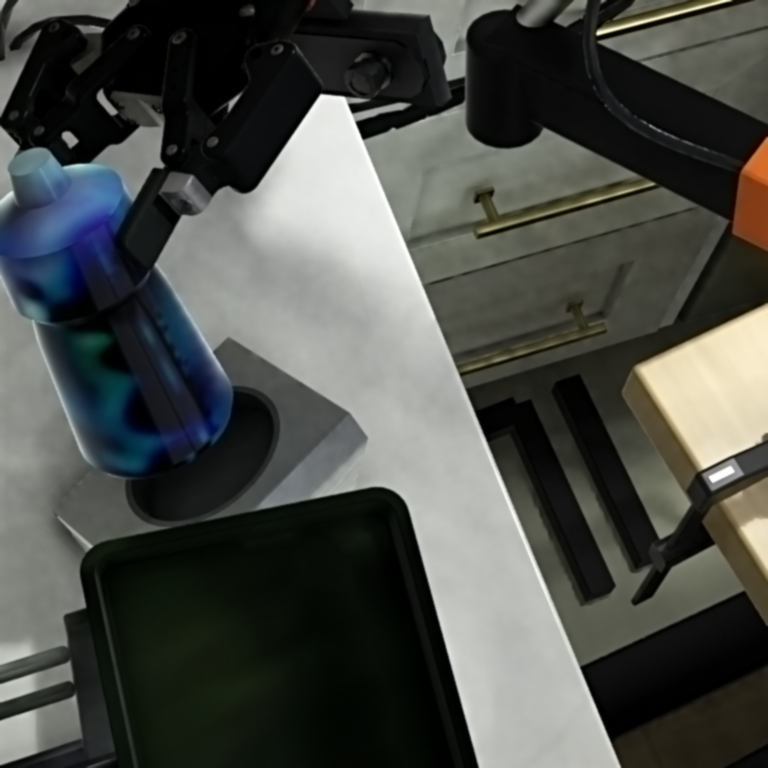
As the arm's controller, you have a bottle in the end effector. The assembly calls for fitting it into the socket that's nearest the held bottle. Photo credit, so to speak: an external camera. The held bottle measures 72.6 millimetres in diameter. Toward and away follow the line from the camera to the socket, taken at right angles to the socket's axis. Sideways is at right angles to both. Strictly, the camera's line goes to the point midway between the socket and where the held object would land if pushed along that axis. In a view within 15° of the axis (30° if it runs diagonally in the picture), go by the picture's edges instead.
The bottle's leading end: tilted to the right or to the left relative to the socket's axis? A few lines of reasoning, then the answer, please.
Leading end at (160, 425)
50 mm back along its center line: (118, 341)
If it were straight, that would be at (100, 353)
The difference has a component of 21.4 px to the right
At about 2.36 px/mm, that's 21.4 / 2.36 = 9.1 mm
Its back end leans asin(9.1 / 50) = 10° that way, so its leading end points to the left
Final answer: left

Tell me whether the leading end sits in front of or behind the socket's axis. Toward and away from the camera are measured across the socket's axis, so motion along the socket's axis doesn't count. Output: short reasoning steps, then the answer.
Leading end at (160, 425), socket at (201, 454)
Gap along the axis ≈ 21.9 mm
Pushed straight in, it lands at (185, 455)
Its miss has a component of 10.2 px away from the viewer
Scale that way ≈ 1.39 px/mm
Offset = 10.2 / 1.39 = 7.3 mm
Final answer: behind
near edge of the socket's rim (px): (235, 495)
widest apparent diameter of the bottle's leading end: 154 px
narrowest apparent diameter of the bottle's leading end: 93 px
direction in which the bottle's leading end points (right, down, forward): [0.28, 0.73, 0.63]
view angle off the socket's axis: 51°
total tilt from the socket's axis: 10°
